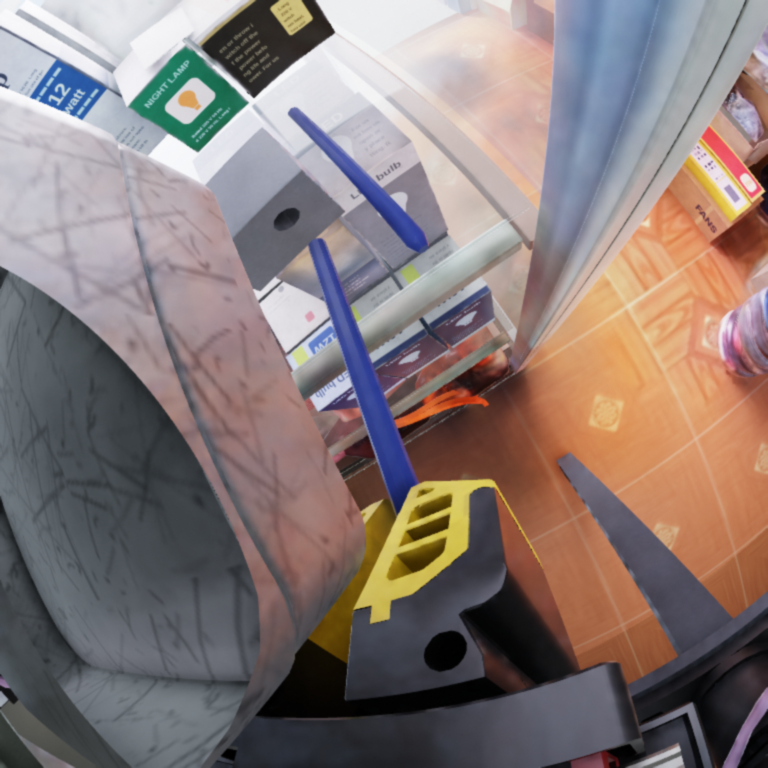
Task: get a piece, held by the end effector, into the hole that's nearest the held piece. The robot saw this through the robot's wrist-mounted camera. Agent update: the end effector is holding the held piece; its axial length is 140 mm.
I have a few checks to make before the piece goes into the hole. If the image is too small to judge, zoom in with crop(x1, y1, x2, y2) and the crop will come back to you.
crop(250, 180, 380, 310)
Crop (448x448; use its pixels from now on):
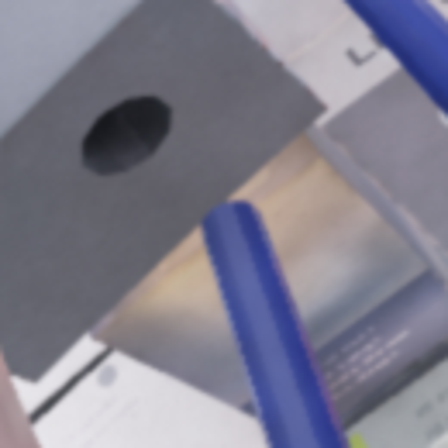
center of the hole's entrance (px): (126, 136)
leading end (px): (230, 223)
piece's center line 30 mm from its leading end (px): (290, 396)
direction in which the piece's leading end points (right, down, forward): [-0.33, -0.86, 0.38]
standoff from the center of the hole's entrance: 21.7 mm
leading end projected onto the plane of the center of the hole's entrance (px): (151, 121)
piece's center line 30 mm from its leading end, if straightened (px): (358, 390)
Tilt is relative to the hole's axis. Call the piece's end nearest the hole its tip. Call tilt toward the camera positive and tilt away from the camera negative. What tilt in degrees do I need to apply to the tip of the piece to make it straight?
+13°
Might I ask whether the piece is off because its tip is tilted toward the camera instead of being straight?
No
